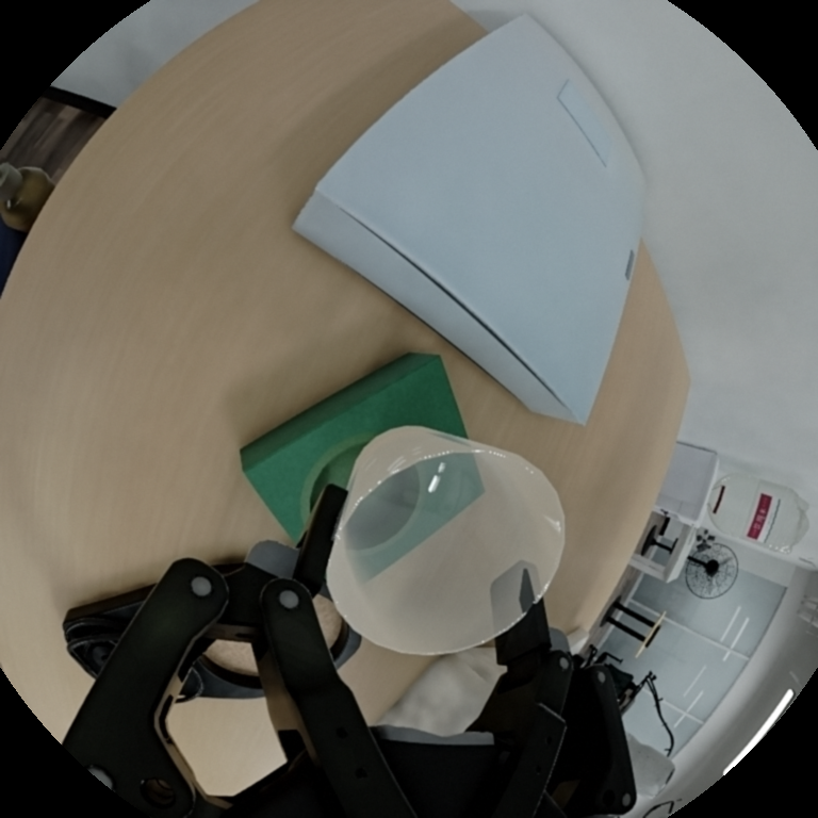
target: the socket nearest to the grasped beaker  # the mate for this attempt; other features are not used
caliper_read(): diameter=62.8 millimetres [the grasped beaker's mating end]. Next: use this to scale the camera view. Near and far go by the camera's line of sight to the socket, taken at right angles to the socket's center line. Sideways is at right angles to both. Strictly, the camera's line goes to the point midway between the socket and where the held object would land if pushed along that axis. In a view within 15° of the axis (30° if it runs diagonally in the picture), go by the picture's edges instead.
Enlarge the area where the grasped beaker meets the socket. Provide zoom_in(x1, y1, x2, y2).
zoom_in(220, 290, 590, 660)
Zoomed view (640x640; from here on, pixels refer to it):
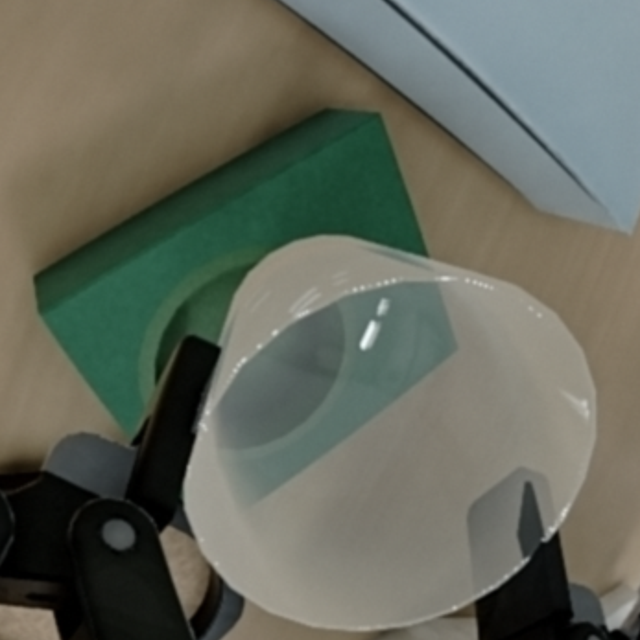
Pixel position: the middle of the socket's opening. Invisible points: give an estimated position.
[256, 361]
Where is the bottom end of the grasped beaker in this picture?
[328, 335]
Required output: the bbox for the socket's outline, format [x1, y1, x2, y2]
[154, 261, 345, 449]
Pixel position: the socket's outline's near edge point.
[182, 301]
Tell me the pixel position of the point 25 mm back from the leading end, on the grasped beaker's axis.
[344, 366]
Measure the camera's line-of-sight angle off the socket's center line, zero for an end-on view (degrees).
35
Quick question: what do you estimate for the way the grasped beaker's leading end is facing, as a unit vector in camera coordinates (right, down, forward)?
[-0.17, -0.10, 0.98]
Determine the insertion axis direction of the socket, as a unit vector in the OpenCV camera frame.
[-0.51, -0.19, 0.84]
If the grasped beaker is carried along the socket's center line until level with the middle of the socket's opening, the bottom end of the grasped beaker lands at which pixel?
[299, 315]
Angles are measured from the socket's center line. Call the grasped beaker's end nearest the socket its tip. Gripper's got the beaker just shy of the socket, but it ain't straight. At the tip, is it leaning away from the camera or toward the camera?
Away
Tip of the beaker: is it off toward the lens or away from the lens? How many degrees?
Away from the lens, 19°
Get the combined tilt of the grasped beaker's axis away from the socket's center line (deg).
22
